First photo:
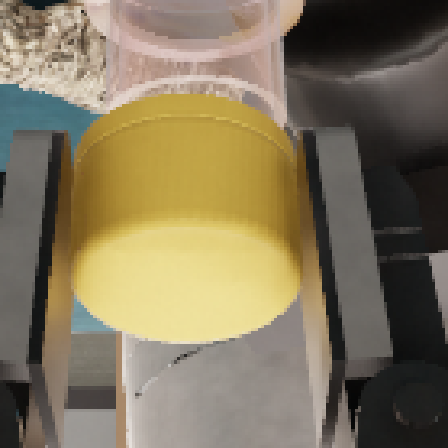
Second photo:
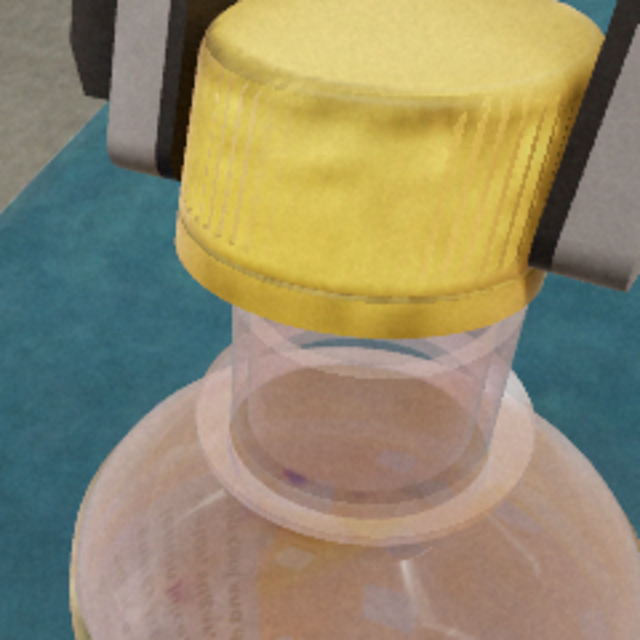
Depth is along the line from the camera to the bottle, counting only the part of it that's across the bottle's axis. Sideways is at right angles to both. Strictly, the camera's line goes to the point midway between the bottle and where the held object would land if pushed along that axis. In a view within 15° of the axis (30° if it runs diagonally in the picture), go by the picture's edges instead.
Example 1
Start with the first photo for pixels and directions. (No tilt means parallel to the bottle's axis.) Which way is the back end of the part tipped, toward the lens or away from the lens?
Toward the lens
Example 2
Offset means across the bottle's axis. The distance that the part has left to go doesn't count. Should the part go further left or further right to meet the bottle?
right
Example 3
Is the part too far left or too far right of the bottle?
left
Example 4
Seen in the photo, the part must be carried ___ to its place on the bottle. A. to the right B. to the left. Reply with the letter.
A
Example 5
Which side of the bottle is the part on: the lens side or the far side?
the far side
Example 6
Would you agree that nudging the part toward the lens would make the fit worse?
No
